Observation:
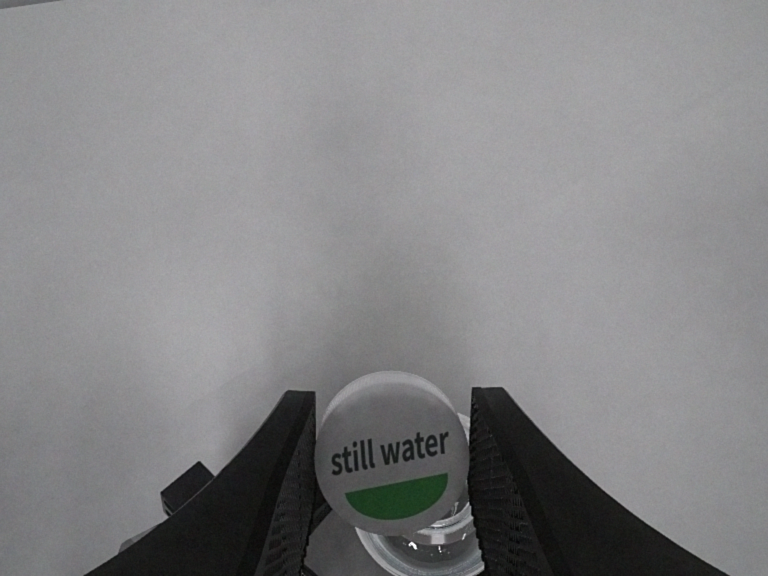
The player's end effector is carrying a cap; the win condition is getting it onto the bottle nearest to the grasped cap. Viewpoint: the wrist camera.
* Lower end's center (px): (390, 442)
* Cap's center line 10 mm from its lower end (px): (392, 457)
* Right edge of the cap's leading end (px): (463, 439)
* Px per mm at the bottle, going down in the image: 4.4
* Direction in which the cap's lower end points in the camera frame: [-0.02, -0.04, 1.00]
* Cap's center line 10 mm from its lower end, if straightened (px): (387, 435)
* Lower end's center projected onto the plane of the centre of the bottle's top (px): (394, 451)
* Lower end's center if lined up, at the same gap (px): (432, 463)
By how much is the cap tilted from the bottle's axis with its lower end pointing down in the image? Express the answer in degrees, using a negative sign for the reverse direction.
-26
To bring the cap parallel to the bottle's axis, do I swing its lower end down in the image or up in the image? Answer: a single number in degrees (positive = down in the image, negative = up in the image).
26
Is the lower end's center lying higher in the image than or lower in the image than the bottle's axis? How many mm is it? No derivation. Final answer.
Higher, 5 mm
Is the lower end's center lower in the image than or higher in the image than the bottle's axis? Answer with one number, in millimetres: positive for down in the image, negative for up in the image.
-5
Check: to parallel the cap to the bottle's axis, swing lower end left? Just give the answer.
No
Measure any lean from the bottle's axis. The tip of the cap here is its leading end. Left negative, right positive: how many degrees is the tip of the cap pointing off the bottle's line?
-5°
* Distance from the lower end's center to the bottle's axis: 10 mm
